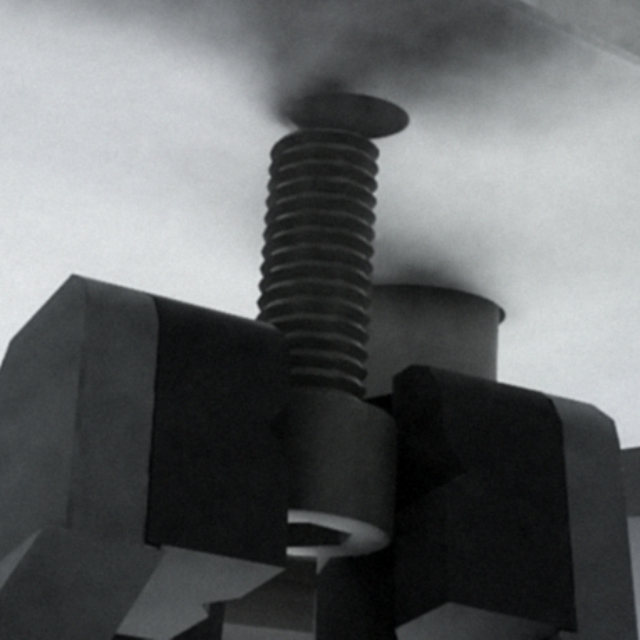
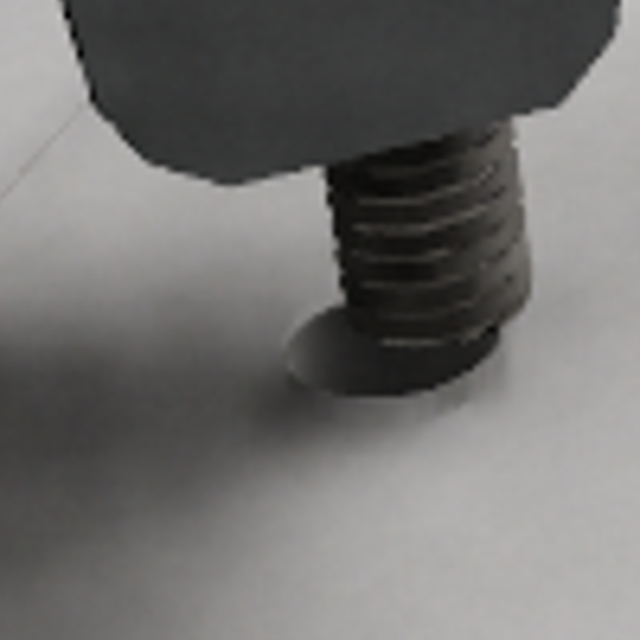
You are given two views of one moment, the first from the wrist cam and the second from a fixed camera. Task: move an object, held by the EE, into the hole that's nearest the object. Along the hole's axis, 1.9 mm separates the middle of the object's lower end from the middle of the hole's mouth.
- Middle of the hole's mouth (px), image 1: (348, 117)
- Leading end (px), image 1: (325, 148)
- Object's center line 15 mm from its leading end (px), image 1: (311, 341)
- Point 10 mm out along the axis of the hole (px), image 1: (339, 246)
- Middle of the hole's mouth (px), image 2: (392, 340)
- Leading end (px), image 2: (440, 303)
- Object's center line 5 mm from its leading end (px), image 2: (425, 197)
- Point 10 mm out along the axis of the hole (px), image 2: (376, 125)
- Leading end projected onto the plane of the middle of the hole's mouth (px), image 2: (442, 344)
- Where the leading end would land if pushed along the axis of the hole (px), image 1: (326, 124)
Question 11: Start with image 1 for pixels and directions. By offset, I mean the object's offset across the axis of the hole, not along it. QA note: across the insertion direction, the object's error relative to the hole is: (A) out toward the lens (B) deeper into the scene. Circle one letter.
B
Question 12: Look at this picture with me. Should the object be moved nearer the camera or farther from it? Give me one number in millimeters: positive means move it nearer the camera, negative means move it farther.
+2 mm
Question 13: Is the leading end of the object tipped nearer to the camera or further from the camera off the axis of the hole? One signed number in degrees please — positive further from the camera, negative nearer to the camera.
+4
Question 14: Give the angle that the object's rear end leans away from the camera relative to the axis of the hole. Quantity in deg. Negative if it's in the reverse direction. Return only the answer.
-4
